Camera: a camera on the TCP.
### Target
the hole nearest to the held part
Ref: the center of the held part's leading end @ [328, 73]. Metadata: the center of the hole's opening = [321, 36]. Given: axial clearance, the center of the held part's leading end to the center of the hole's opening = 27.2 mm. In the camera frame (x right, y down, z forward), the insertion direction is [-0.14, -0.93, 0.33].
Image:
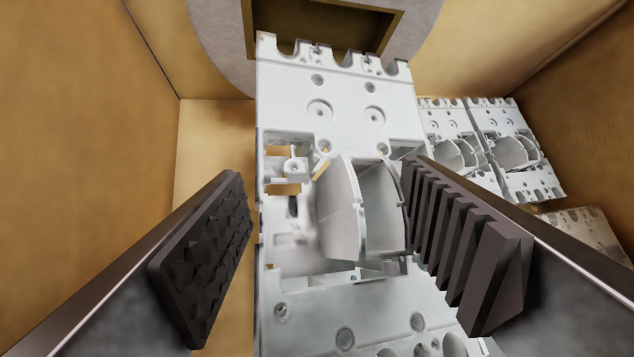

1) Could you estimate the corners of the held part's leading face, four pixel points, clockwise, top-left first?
[256, 30], [407, 60], [374, 101], [256, 86]

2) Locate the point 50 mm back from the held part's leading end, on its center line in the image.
[339, 159]

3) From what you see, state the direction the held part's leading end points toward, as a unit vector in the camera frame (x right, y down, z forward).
[-0.08, -0.95, 0.30]

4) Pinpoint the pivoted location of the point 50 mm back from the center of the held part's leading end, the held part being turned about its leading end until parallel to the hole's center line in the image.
[345, 157]

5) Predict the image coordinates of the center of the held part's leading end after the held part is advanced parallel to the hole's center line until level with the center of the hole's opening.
[321, 37]

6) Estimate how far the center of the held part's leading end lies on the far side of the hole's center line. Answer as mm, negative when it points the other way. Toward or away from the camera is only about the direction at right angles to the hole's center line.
0.6

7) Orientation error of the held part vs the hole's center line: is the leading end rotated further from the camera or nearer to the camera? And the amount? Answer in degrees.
Nearer, 1.1°

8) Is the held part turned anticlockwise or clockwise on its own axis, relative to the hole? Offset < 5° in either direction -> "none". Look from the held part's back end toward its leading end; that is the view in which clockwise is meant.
none

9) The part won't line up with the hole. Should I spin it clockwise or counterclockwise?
Spin it 3.2° counterclockwise.

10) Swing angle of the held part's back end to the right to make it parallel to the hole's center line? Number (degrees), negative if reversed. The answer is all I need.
3.6

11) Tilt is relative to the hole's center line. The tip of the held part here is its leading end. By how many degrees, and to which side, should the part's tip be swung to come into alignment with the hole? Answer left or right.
3.6 degrees, left
